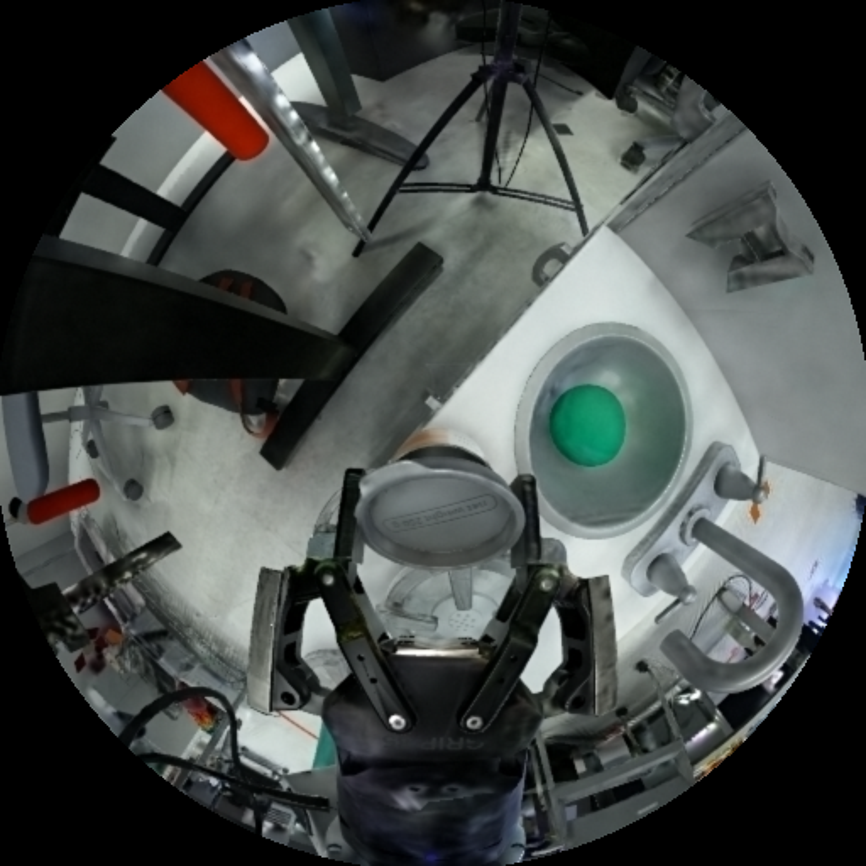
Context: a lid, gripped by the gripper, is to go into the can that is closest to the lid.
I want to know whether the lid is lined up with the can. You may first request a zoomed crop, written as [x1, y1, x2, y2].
[310, 370, 570, 630]
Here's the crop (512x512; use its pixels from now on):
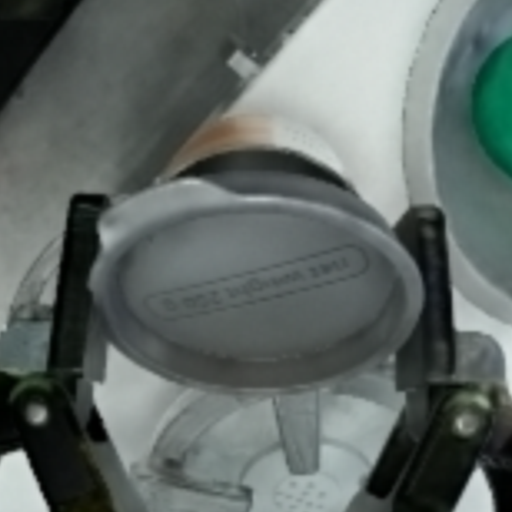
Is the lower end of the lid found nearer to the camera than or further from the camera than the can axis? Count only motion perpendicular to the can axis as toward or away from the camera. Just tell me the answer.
nearer
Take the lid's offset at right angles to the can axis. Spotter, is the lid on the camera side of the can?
Yes
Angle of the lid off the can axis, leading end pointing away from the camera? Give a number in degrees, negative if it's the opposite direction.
-28
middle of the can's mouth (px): (253, 269)
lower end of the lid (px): (255, 281)
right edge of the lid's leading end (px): (400, 282)
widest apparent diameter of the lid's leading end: 293 px
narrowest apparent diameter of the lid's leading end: 186 px
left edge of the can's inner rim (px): (131, 264)
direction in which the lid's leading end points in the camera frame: [0.03, -0.59, 0.80]
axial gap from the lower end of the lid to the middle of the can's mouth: 0.026 m
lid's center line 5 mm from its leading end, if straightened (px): (255, 291)
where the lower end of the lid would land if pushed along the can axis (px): (256, 238)
